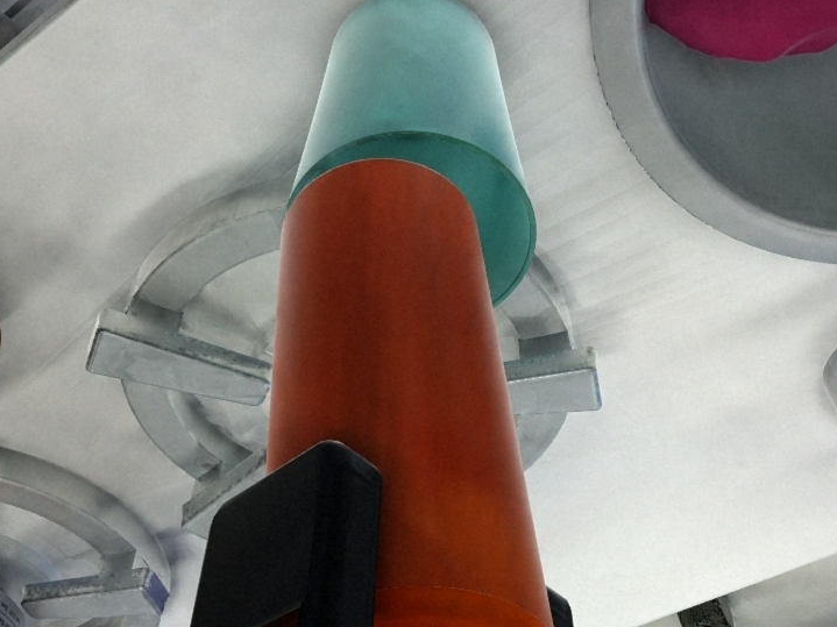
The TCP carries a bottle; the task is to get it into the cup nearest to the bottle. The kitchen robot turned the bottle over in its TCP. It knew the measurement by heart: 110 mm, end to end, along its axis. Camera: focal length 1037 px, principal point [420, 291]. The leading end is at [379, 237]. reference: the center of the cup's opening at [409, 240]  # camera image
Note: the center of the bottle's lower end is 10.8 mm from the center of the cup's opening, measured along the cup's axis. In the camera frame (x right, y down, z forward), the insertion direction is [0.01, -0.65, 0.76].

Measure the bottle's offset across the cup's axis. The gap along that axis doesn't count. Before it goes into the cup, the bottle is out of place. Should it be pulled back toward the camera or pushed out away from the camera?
Pushed out
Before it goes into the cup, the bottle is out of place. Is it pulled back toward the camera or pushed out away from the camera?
Pulled back
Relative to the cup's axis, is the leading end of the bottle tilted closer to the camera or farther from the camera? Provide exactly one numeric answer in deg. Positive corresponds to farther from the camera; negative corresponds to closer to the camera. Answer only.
+0.5
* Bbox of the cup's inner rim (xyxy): [289, 138, 530, 329]
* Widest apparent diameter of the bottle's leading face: 195 px
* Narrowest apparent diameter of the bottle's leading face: 155 px
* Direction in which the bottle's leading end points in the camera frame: [-0.07, -0.64, 0.76]
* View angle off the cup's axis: 37.6°
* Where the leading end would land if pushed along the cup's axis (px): [381, 200]
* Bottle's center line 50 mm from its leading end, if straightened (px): [366, 461]
